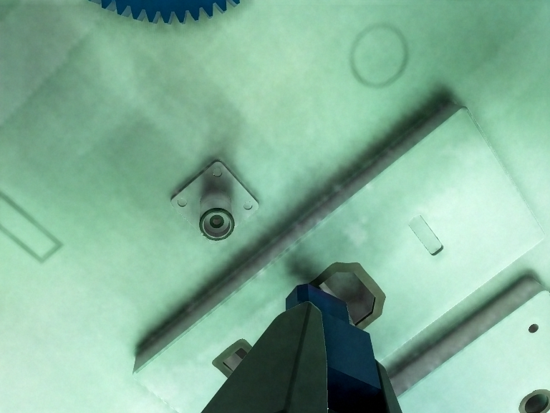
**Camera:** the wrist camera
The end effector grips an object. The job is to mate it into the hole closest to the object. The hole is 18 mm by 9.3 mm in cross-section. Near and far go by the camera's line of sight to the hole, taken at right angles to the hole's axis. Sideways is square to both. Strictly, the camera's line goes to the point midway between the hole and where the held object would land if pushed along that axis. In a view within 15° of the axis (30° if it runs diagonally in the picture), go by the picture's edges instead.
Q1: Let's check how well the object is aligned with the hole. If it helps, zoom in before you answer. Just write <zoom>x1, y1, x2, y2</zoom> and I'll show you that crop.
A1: <zoom>250, 183, 480, 413</zoom>
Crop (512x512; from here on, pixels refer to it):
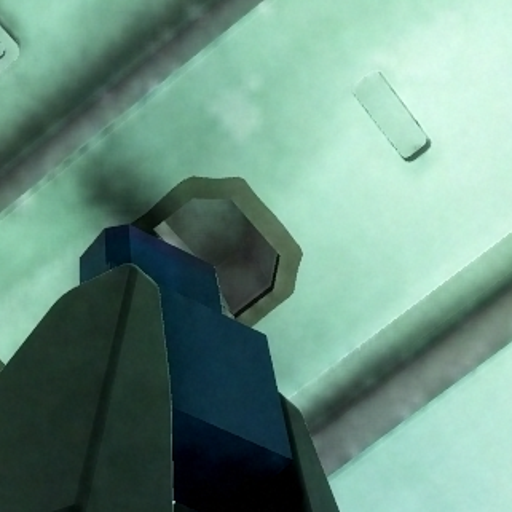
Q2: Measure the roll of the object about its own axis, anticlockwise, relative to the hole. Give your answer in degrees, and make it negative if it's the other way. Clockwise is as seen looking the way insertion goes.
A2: 22
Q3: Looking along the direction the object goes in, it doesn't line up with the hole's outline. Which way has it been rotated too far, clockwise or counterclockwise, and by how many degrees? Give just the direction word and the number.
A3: counterclockwise 22
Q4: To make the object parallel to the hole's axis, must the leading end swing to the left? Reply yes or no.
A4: yes
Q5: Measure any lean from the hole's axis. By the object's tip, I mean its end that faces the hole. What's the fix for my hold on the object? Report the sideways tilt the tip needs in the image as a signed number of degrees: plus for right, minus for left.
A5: -13°
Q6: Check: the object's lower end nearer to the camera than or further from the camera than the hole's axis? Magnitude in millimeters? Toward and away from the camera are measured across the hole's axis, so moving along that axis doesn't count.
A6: nearer, 7.0 mm
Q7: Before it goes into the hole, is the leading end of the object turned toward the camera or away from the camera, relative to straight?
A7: toward
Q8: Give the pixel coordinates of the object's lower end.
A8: [153, 265]
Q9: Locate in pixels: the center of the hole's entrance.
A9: [226, 252]
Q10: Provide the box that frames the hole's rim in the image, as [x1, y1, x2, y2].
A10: [159, 197, 278, 312]
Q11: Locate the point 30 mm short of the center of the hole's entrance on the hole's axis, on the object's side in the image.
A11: [315, 406]
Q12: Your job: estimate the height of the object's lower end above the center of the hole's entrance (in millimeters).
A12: 5.6 mm
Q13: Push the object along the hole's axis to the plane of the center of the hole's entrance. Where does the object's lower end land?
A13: [143, 241]
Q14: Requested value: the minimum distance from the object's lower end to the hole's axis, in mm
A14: 11.2 mm
